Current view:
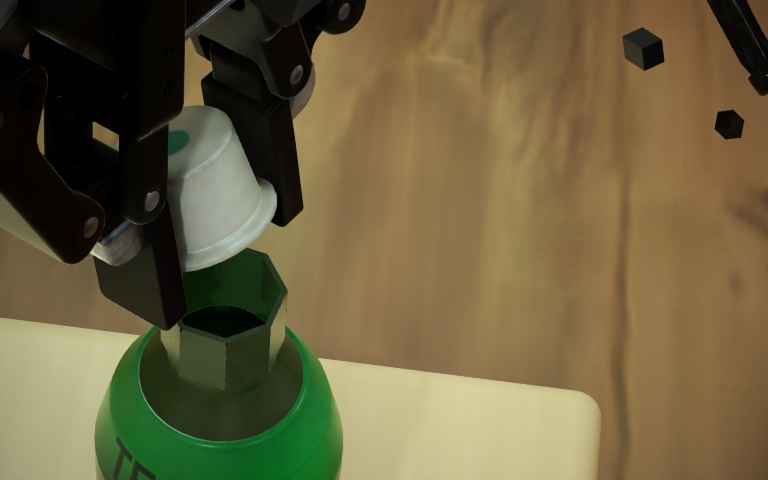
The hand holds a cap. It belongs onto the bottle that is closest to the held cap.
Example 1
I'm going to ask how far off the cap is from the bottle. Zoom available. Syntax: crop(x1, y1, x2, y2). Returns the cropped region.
crop(60, 20, 400, 360)
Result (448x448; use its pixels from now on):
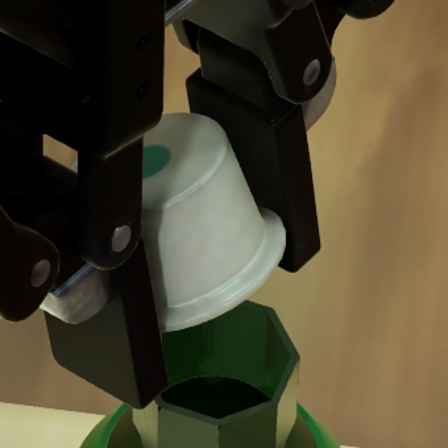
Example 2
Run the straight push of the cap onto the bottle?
Not yet. Swing the cap's tail end 21° to the right and 18° toward the viewer, pivoting on its lower end. Shift the cap 5.0 mm to the right and 10.1 mm toward the viewer. Then push it straight on.
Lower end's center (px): (189, 268)
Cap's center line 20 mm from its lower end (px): (149, 179)
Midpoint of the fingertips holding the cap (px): (190, 309)
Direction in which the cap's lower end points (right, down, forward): [0.31, 0.76, 0.57]
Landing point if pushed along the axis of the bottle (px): (189, 309)
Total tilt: 27°
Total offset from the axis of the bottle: 11.3 mm
